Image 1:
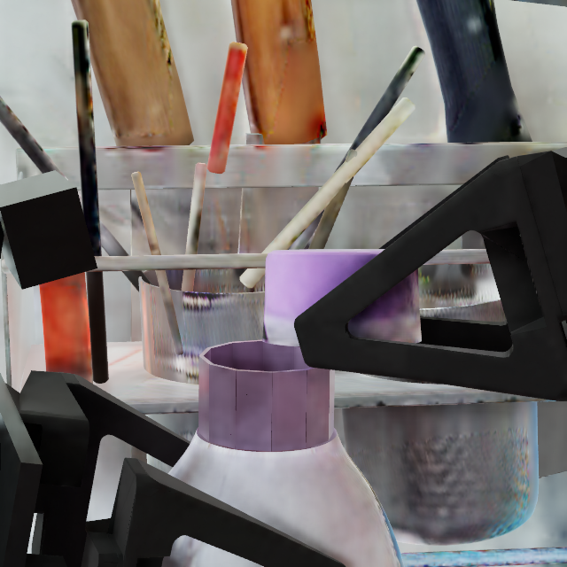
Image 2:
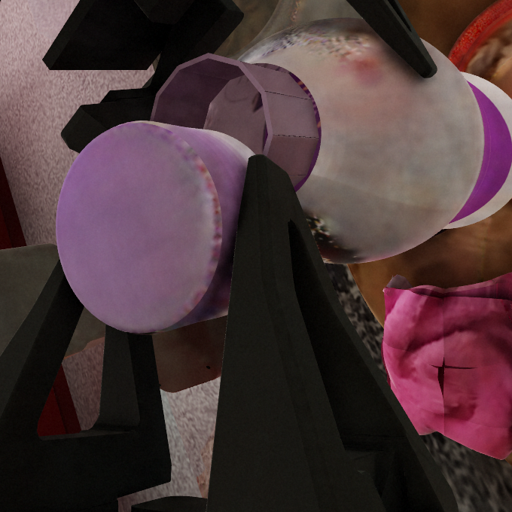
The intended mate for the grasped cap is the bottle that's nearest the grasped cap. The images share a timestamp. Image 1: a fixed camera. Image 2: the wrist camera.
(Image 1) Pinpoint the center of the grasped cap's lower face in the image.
(341, 342)
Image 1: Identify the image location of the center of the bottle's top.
(267, 355)
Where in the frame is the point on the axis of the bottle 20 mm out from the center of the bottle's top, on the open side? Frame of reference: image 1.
(268, 292)
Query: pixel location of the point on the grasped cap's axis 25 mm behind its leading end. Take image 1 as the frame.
(341, 260)
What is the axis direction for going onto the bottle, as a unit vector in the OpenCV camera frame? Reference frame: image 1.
[-0.01, 0.98, 0.19]
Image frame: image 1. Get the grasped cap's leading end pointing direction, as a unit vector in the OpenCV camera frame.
[0.00, 1.00, 0.04]
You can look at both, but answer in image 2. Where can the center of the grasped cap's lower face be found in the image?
(194, 222)
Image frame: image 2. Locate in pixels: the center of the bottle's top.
(204, 132)
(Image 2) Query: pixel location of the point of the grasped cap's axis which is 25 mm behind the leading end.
(136, 225)
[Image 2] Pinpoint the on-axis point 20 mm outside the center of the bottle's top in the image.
(153, 128)
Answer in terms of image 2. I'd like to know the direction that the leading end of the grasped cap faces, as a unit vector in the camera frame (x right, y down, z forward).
[0.54, 0.06, 0.84]
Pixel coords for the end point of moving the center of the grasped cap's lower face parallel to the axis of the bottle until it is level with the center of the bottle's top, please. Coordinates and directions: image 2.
(209, 220)
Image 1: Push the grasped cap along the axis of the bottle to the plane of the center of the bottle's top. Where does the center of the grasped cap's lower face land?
(341, 361)
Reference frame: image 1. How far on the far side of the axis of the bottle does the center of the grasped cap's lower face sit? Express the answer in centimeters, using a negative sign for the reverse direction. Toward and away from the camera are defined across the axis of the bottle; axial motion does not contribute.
-0.69
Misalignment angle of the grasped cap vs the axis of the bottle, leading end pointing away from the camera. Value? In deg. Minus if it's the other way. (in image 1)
-9
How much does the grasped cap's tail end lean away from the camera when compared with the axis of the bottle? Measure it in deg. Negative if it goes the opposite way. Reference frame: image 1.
+9
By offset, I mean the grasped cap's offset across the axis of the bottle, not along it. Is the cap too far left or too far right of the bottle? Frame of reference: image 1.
right
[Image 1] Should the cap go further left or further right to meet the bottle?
left
